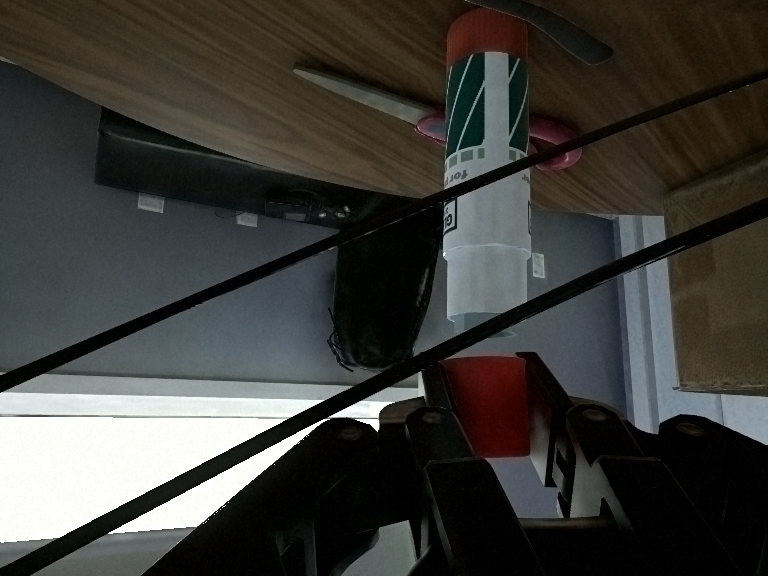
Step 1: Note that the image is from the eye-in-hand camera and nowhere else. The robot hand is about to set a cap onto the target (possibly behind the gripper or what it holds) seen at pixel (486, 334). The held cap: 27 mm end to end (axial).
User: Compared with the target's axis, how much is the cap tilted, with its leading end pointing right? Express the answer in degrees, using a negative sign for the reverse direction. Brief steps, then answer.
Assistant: Leading end at x=479, y=362
20 mm back along its center line: x=484, y=432
If it were straight, that would be at x=479, y=432
The difference has a component of 4.5 px right
At about 3.56 px/mm, that's 4.5 / 3.56 = 1.3 mm
Its tail end leans asin(1.3 / 20) = 4° that way, so its leading end points left
So: -4

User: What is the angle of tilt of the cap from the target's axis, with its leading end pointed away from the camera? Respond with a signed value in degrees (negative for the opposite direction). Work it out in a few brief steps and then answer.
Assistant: If it were straight, the cap would be seen about 85° from end-on
It's seen about 83° from end-on
Its tail end leans 85 - 83 = 2° towards the camera, so its leading end points away from the camera
So: +2

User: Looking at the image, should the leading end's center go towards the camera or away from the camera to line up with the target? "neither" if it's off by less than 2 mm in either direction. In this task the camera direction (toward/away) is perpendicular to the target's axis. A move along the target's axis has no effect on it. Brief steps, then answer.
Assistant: Leading end at x=479, y=362, target at x=486, y=334
Gap along the axis ≈ 8.2 mm
Pushed straight on, it lands at x=480, y=334
Its miss has a component of 0.2 px away from the camera
Scale that way ≈ 0.46 px/mm
Offset = 0.2 / 0.46 = 0.4 mm
So: neither

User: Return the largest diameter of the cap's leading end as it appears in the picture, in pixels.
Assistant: 91 px

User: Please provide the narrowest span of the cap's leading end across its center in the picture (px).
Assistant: 12 px

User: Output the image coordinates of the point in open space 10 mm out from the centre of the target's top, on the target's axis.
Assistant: x=486, y=368

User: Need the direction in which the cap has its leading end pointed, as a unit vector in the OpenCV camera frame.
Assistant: [-0.01, -0.97, 0.26]
